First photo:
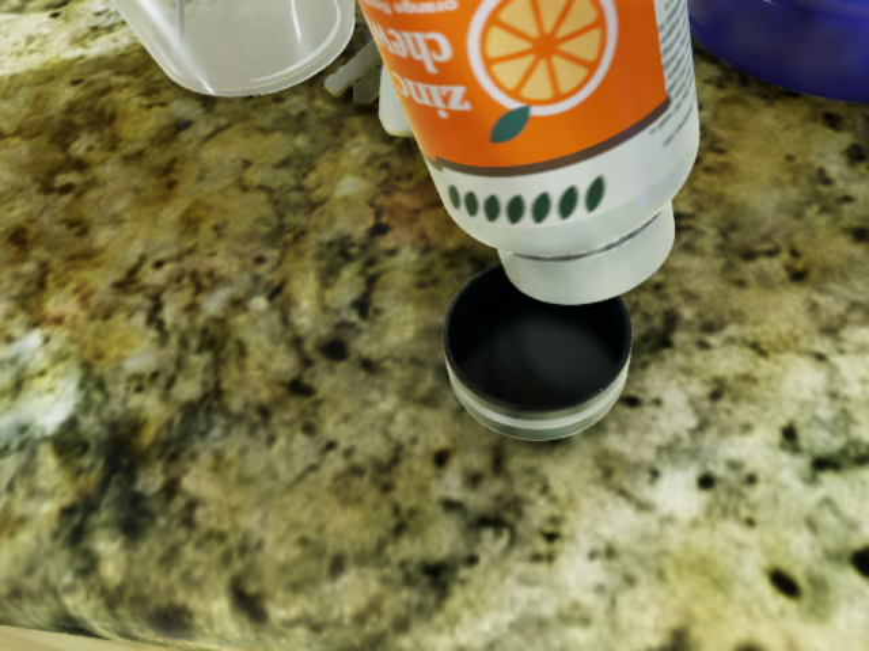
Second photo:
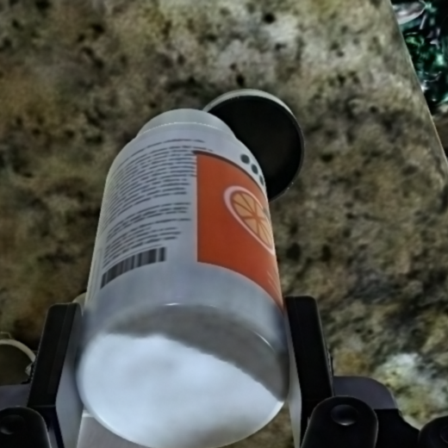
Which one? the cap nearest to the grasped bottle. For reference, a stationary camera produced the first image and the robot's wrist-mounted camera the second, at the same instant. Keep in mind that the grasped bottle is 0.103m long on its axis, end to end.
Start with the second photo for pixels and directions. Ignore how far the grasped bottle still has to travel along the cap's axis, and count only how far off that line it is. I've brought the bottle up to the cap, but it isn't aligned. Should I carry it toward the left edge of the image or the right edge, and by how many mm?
The right edge, 20.9 mm

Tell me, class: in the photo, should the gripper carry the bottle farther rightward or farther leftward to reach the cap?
It should carry it farther rightward.

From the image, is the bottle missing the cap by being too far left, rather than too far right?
Yes

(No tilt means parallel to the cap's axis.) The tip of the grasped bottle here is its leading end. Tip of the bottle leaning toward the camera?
Yes

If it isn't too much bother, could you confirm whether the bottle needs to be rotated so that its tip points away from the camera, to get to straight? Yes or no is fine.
Yes

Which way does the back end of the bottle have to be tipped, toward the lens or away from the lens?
Toward the lens
